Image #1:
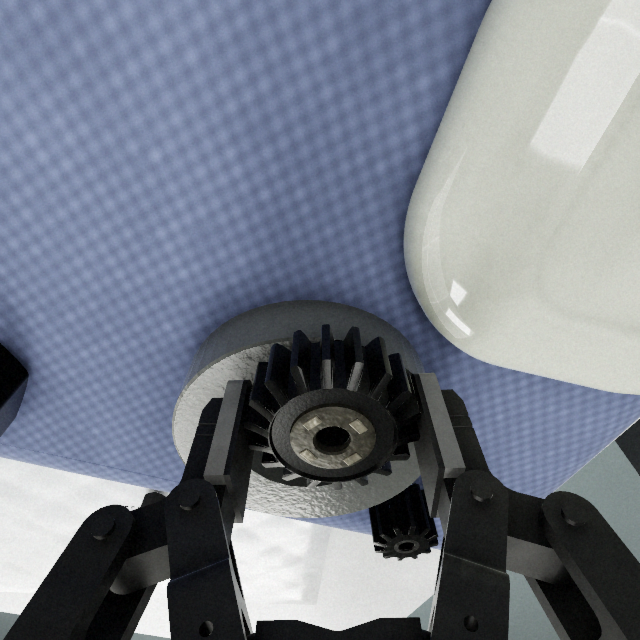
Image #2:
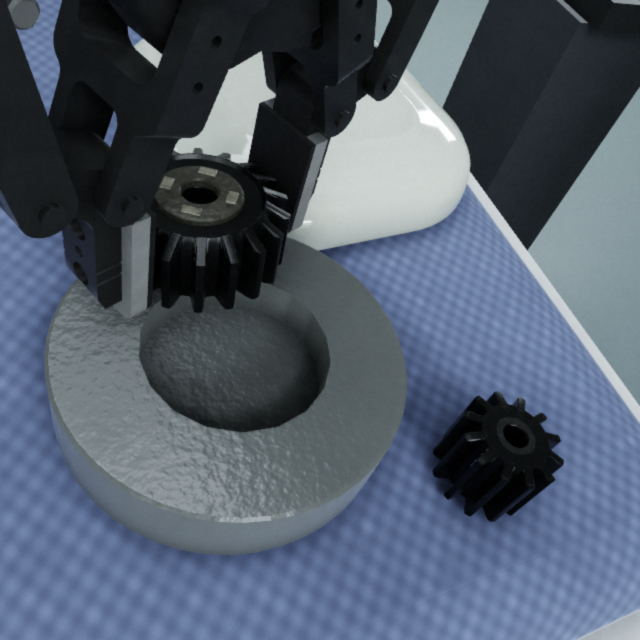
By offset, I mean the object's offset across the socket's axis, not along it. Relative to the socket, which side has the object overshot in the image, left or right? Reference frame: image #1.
Right
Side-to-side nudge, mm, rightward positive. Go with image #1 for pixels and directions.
-9 mm
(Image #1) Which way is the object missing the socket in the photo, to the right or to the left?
It's missing it to the right.
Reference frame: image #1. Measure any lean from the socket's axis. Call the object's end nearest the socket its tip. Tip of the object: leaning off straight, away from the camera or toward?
Away
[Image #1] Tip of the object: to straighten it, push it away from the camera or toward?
Toward
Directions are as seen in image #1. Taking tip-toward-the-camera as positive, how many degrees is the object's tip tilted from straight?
-4 degrees
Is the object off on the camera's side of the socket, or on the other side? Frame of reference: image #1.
the camera's side
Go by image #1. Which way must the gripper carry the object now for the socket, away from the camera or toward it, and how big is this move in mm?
Away from the camera, 33 mm.
